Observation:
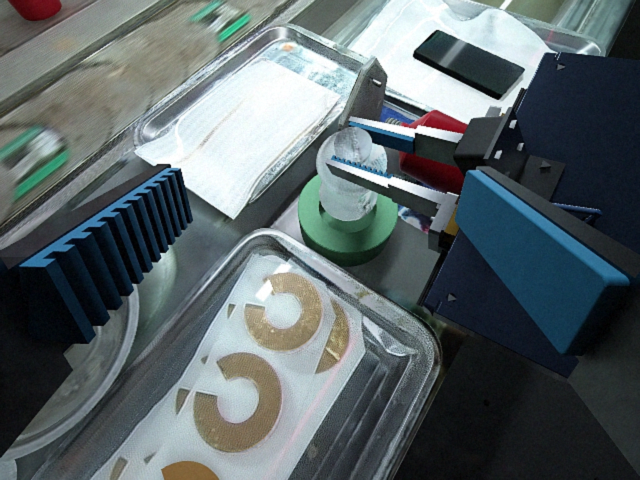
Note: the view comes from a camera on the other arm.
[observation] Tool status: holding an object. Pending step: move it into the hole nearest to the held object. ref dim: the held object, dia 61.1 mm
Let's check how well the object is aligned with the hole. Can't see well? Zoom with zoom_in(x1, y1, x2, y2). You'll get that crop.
zoom_in(190, 60, 410, 280)
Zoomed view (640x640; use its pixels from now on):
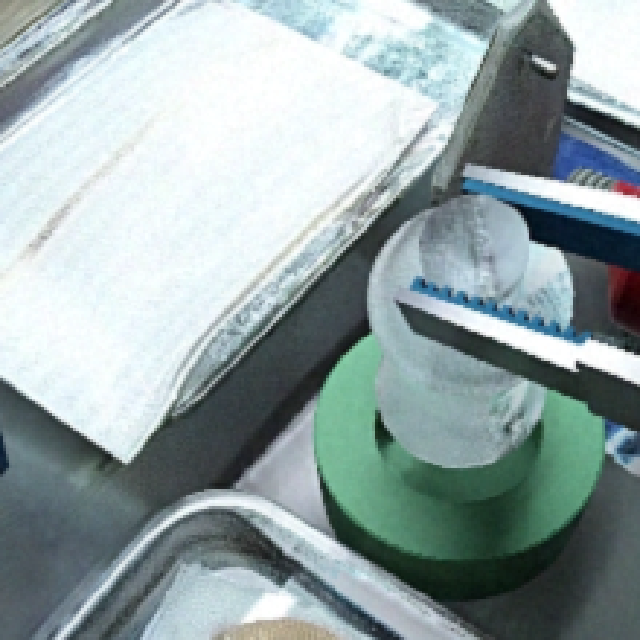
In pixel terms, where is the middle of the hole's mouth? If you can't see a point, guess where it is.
[458, 426]
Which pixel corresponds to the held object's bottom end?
[460, 385]
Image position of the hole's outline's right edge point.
[543, 436]
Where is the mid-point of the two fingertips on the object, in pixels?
[442, 251]
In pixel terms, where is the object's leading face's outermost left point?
[376, 376]
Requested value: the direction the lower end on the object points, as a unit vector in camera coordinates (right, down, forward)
[0.06, 0.15, 0.99]
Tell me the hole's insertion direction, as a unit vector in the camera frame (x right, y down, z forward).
[0.02, 0.42, 0.91]
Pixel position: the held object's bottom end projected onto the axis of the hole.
[463, 388]
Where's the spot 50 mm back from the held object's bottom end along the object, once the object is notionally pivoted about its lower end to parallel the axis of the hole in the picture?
[471, 295]
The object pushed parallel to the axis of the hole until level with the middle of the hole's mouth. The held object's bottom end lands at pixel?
[455, 424]
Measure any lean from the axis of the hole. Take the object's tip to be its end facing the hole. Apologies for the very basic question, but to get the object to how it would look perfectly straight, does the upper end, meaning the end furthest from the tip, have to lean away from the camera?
Yes
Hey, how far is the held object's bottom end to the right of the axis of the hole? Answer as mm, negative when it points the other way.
-1.3
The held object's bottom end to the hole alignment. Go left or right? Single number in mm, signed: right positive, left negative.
+1.3
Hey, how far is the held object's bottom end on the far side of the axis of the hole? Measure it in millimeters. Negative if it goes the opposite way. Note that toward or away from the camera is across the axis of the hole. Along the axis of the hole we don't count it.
+0.8
